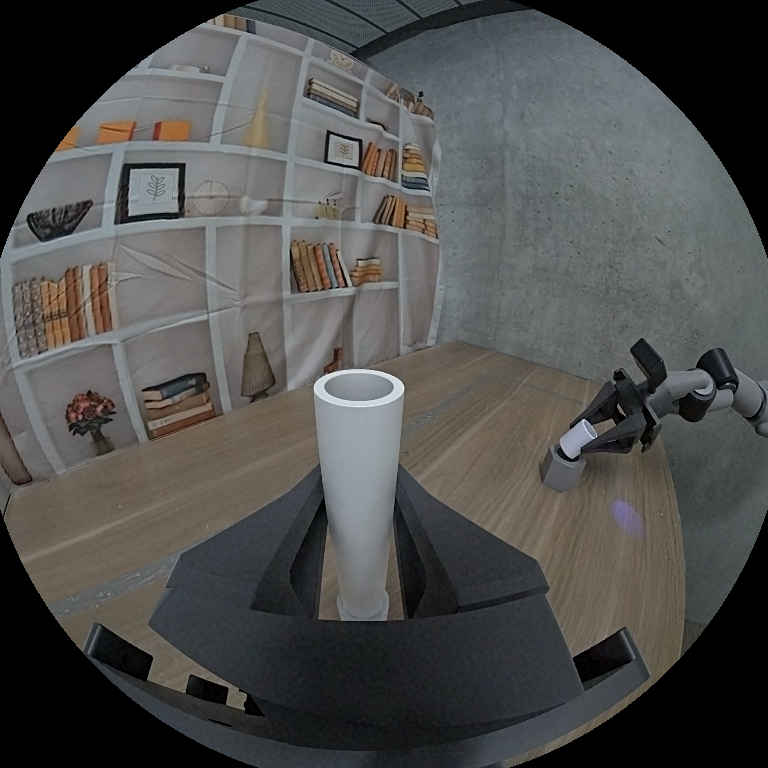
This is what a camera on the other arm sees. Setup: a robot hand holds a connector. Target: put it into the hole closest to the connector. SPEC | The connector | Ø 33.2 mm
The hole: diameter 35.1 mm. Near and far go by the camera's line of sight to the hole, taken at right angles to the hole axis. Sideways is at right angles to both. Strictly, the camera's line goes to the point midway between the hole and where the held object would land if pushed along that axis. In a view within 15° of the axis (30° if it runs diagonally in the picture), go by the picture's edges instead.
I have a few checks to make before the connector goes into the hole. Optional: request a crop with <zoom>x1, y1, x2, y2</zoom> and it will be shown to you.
<zoom>520, 420, 620, 520</zoom>
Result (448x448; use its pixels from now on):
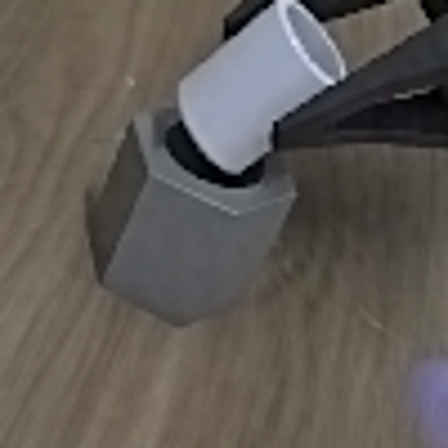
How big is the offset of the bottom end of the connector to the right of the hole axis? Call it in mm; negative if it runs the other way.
-4.9
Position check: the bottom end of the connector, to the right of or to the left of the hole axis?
Left
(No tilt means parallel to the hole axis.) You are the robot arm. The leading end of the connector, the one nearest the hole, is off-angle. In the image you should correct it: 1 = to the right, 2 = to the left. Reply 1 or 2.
1
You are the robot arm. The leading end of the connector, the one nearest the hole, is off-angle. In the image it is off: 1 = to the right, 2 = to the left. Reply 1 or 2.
2
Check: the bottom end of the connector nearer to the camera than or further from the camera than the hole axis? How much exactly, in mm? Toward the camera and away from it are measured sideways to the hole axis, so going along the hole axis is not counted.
Unclear from this view: somewhere between 9.0 mm nearer and 3.0 mm further. I'd look again from closer, or from another side.
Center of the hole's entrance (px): [214, 153]
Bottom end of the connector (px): [209, 127]
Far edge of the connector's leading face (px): [217, 105]
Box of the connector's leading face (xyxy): [174, 81, 242, 174]
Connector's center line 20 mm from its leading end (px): [258, 88]
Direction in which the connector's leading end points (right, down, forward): [-0.41, 0.66, 0.63]
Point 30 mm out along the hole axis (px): [249, 69]
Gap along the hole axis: 10.9 mm
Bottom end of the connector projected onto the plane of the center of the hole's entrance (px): [196, 157]
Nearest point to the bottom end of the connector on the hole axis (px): [227, 123]
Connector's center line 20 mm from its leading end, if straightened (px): [232, 70]
